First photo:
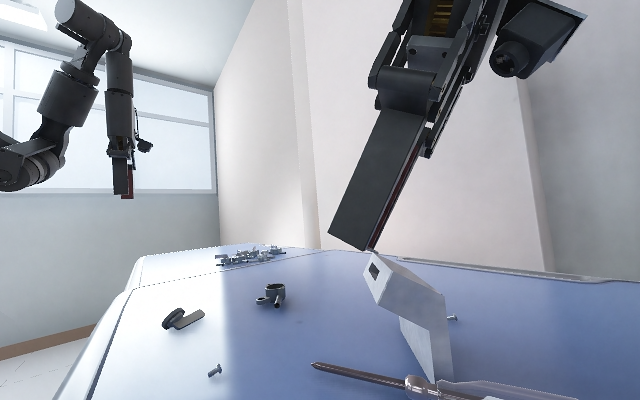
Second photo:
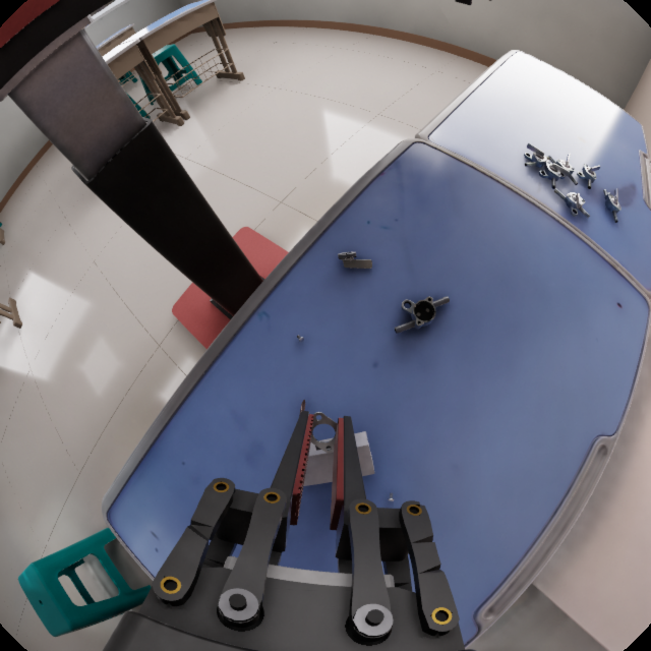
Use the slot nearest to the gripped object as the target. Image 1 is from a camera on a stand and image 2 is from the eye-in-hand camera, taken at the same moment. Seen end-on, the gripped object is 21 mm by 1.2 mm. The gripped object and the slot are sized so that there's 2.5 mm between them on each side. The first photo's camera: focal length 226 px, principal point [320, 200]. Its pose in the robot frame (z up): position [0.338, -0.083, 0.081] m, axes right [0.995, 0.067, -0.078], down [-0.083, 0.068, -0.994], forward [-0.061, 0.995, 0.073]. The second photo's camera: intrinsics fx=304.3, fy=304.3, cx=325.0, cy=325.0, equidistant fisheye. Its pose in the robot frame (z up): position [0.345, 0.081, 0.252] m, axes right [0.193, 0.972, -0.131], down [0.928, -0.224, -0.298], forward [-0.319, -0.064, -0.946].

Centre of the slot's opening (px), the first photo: [373, 270]
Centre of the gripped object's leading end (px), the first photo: [378, 253]
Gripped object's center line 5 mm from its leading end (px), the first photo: [370, 249]
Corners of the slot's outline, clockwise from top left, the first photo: [372, 261], [379, 271], [375, 281], [368, 270]
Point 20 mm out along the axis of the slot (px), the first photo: [342, 255]
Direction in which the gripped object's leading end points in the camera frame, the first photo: [0.91, 0.41, -0.06]
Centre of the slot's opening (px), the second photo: [333, 444]
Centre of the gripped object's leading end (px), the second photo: [330, 452]
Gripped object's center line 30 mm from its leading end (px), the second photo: [317, 412]
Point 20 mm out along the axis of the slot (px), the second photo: [326, 419]
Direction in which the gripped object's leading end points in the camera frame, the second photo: [0.26, 0.95, 0.18]
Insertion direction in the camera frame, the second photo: [0.23, 0.95, 0.19]
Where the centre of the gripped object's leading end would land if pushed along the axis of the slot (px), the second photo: [330, 454]
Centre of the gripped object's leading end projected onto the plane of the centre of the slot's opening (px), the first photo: [381, 254]

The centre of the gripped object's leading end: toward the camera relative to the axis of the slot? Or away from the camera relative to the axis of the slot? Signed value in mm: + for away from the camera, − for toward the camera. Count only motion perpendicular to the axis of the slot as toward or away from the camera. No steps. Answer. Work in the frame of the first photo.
-2.9

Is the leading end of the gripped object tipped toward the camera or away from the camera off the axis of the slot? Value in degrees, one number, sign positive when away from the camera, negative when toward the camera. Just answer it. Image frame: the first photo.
1.5

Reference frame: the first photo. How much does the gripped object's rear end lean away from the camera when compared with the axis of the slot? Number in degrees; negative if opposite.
-1.5

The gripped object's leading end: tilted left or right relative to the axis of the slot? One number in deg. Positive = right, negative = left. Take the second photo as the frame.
1.4
